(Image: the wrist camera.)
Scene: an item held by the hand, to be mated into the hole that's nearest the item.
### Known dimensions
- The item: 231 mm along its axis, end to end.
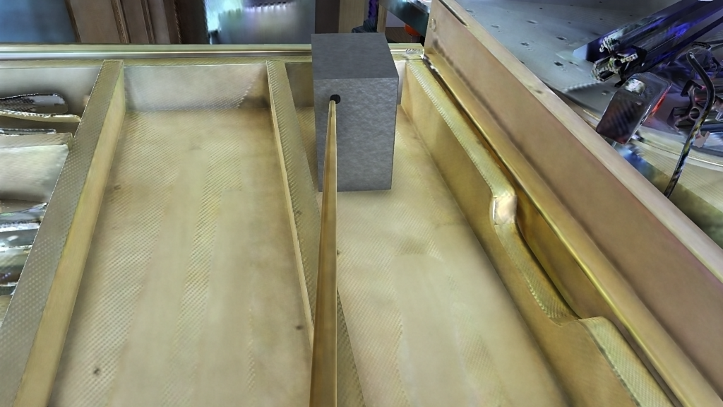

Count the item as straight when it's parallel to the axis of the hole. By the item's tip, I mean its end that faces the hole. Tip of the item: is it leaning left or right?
Right.
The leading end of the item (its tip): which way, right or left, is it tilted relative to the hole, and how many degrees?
Right, 4°
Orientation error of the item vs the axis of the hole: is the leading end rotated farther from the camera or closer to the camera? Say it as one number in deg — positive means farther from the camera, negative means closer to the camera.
0
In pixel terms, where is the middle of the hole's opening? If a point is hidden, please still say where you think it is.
(335, 99)
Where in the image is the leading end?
(332, 103)
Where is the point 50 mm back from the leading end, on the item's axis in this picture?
(330, 165)
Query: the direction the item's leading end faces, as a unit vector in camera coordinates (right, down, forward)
[-0.03, -0.65, 0.76]
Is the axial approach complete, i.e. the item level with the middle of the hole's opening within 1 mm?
No
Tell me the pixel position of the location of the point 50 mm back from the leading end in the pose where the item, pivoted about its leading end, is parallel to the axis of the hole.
(338, 164)
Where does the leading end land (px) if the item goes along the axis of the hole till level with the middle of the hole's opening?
(332, 98)
